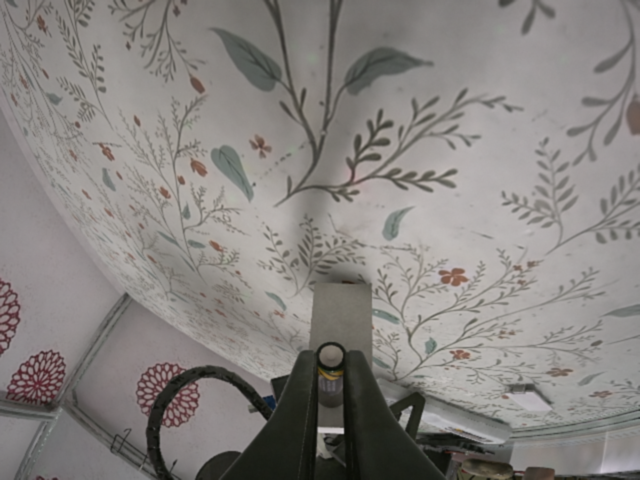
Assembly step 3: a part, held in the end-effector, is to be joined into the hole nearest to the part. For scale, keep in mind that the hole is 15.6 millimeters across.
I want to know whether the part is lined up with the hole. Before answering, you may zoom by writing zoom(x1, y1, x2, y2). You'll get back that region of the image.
zoom(280, 340, 380, 440)
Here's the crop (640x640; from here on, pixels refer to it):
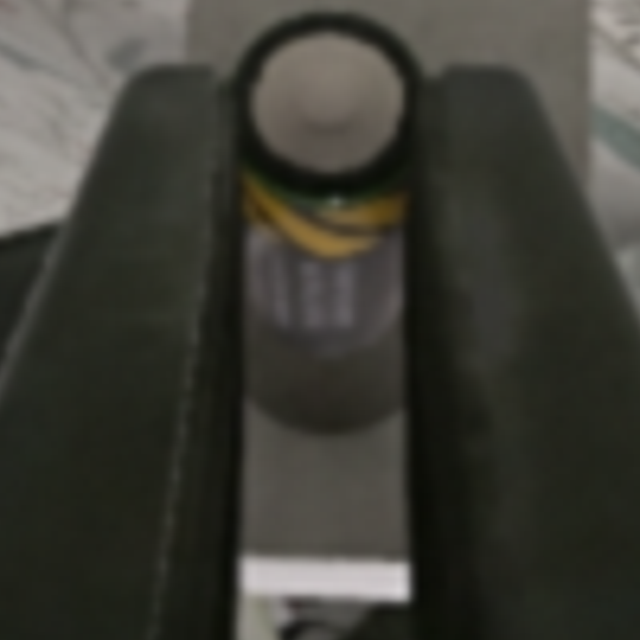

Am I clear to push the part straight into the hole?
Yes. It's lined up and straight, so slide it straight in.
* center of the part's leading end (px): [328, 286]
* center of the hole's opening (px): [330, 332]
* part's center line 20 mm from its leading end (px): [328, 216]
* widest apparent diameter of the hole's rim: 216 px
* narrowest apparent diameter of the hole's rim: 203 px
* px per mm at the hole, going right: 13.9
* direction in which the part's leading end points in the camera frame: [0.03, 0.62, 0.78]

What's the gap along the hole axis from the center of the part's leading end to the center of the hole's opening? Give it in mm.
Hard to tell when looking along the axis: roughly 1 to 17 mm. A side view would settle it.
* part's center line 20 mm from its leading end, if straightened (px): [328, 219]
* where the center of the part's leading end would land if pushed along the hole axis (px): [328, 311]
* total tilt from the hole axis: 1 deg
